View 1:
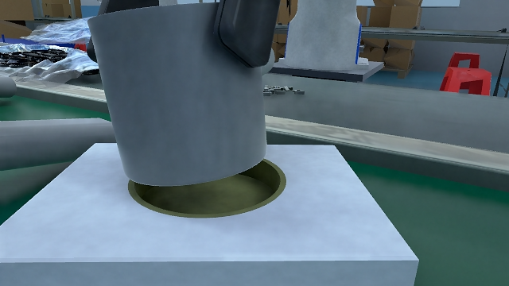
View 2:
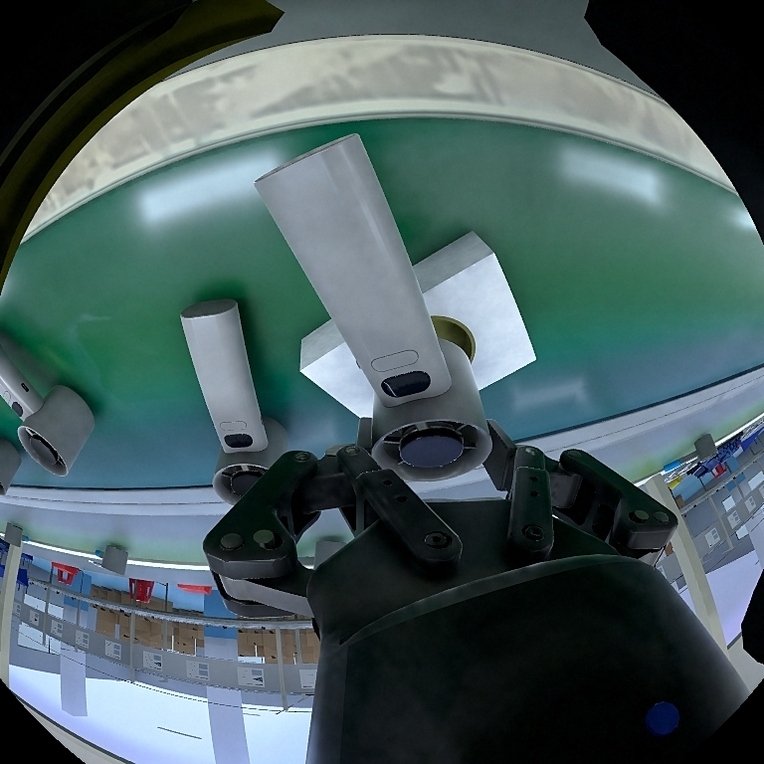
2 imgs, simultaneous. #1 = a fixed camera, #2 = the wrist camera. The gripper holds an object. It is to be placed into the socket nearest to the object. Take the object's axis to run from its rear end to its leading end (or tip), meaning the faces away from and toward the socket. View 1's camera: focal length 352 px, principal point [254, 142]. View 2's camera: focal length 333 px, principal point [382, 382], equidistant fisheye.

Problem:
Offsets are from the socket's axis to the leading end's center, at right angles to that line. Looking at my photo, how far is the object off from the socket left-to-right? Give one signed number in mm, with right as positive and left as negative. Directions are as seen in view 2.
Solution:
-4 mm
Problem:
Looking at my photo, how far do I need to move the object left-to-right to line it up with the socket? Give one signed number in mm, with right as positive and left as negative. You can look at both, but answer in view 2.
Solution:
+4 mm
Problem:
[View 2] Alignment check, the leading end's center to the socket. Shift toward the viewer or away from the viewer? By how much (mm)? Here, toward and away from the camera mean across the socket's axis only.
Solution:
Toward, 2 mm
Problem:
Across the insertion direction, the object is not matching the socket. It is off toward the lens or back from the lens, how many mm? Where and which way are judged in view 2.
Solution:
Back from the lens, 2 mm.
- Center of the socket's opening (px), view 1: [209, 176]
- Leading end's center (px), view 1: [197, 159]
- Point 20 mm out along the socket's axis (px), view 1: [208, 129]
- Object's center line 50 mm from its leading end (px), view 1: [177, 26]
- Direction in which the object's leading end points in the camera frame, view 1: [0.10, 0.96, 0.27]
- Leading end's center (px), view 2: [422, 373]
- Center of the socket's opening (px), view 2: [425, 359]
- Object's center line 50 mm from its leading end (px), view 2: [431, 448]
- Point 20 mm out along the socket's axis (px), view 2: [433, 384]
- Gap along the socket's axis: 8 mm
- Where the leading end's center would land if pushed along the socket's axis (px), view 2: [419, 363]
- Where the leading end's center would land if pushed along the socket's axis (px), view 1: [198, 177]
